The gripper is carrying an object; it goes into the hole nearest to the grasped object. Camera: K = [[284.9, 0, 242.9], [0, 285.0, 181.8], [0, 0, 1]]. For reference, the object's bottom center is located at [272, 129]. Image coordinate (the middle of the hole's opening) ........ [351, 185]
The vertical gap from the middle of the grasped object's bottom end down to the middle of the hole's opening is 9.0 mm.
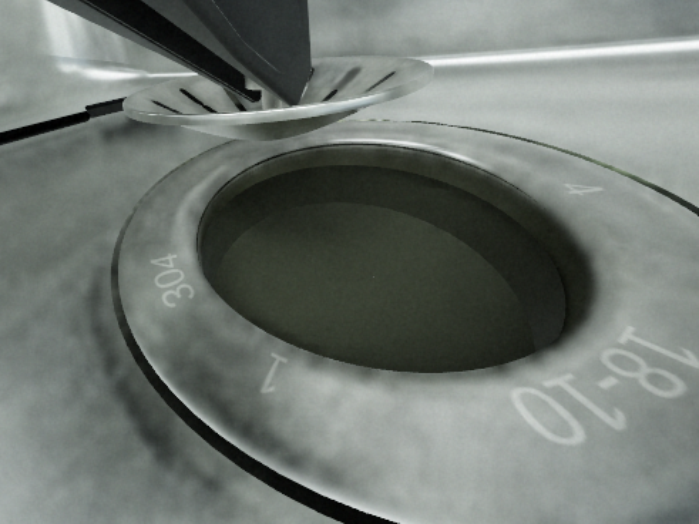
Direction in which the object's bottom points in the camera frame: [0.12, 0.88, 0.46]
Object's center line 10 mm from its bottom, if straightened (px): [269, 98]
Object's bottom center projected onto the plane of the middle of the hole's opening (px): [274, 155]
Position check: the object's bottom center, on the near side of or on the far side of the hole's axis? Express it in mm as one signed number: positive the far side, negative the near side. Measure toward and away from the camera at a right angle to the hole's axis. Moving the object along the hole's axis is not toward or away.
22
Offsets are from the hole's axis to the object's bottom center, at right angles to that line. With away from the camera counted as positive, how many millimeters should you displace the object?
-22 mm
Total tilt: 0.8 degrees
